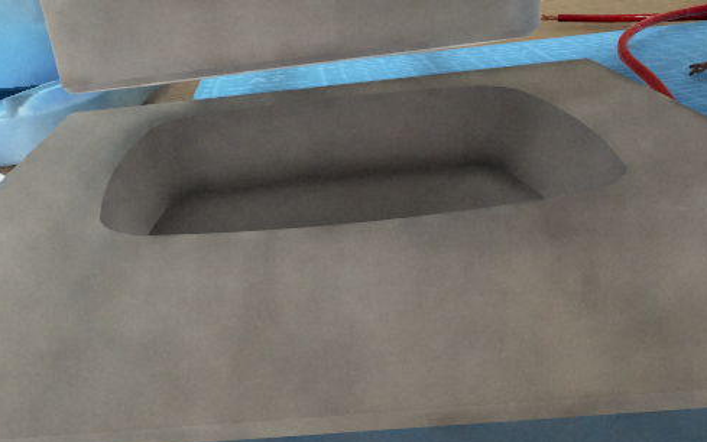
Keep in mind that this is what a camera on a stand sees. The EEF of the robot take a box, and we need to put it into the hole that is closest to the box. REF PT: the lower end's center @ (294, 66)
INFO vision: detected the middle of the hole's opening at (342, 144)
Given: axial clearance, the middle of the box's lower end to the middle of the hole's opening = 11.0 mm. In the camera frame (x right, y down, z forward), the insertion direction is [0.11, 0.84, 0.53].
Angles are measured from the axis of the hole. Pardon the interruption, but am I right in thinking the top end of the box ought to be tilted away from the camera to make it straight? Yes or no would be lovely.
No
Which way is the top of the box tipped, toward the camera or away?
away
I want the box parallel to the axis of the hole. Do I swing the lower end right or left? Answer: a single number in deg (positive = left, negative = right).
+1.2
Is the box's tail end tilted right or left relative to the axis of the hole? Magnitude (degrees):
left, 1.2 deg
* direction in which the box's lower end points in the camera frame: [0.12, 0.94, 0.33]
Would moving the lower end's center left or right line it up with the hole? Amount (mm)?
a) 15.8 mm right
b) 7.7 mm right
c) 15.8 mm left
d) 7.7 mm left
b
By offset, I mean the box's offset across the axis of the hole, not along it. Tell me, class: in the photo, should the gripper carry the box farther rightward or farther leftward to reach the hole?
It should carry it farther rightward.
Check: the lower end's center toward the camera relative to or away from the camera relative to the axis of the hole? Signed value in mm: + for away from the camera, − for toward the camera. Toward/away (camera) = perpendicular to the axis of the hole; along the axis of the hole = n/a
+14.1
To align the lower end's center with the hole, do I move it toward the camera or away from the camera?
toward
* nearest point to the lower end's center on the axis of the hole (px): (339, 80)
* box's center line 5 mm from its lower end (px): (291, 38)
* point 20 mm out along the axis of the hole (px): (336, 23)
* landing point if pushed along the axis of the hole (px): (299, 124)
